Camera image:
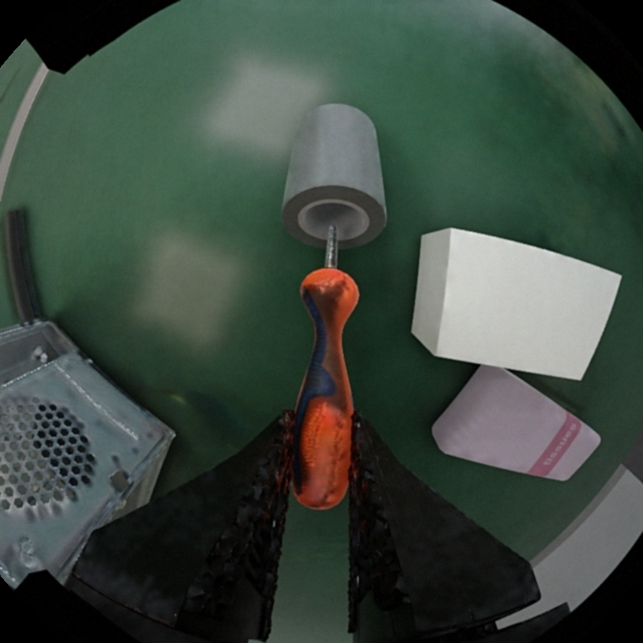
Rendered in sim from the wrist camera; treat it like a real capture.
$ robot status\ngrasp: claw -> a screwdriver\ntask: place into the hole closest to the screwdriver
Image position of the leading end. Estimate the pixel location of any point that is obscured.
(333, 226)
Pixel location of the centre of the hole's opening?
(333, 221)
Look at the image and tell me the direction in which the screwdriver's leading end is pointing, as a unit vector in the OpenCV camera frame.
[0.05, -1.00, 0.06]
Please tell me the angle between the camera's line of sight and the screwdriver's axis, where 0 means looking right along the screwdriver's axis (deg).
67
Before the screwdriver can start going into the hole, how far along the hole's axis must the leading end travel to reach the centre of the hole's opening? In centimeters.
0.03 cm
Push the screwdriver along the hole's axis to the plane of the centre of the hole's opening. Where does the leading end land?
(333, 226)
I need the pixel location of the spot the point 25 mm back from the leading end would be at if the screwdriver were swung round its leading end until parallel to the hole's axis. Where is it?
(331, 288)
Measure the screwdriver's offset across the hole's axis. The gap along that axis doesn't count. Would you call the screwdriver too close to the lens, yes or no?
No
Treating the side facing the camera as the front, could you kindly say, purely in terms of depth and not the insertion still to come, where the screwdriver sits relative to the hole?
Behind it
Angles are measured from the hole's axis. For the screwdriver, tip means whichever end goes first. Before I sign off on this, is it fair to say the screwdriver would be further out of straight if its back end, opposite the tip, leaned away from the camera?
Yes
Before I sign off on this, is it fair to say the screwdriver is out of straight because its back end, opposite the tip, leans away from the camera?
Yes
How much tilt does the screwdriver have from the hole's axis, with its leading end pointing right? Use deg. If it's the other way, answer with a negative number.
1
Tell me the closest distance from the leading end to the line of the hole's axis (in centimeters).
0.25
